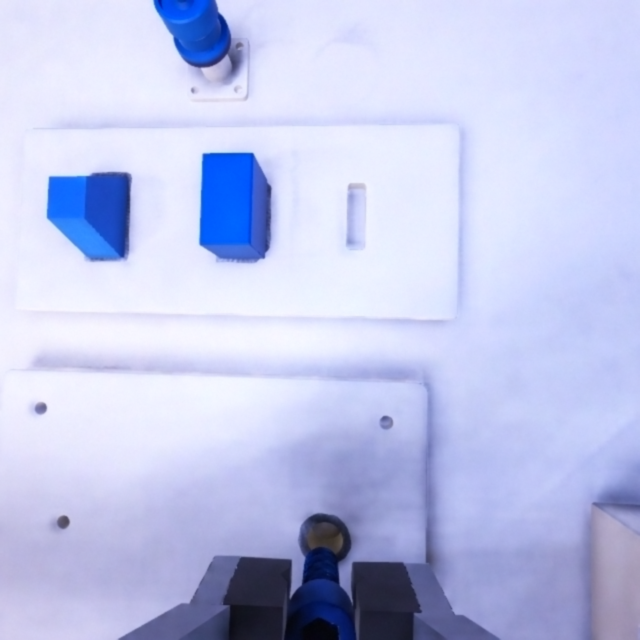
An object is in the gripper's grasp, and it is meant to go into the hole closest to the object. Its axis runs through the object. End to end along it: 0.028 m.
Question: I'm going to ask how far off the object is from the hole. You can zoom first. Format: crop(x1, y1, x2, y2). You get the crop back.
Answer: crop(210, 460, 390, 640)
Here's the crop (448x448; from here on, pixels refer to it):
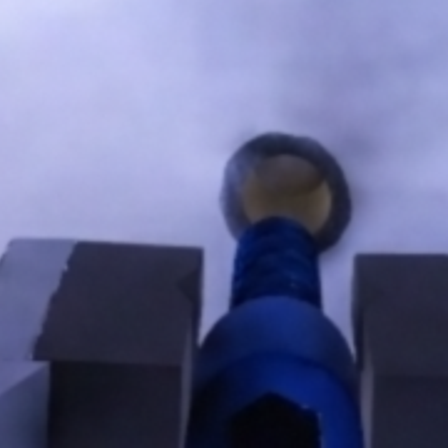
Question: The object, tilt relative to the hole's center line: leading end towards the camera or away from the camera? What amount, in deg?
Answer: 5° away
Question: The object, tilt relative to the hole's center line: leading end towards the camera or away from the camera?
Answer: away
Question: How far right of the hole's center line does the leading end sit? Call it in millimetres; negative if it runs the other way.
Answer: 0
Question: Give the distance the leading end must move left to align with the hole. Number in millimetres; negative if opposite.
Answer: 0
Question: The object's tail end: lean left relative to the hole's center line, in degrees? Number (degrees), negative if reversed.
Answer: -3
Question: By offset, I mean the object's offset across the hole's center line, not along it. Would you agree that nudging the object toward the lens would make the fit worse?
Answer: No
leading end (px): (276, 258)
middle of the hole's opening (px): (285, 200)
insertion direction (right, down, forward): [0.07, 0.05, 1.00]
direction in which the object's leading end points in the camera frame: [0.01, 0.13, 0.99]
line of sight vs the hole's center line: 26°
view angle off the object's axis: 24°
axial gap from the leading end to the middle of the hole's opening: 3 mm
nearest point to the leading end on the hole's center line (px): (283, 216)
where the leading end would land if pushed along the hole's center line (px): (278, 241)
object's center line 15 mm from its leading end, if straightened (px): (263, 361)
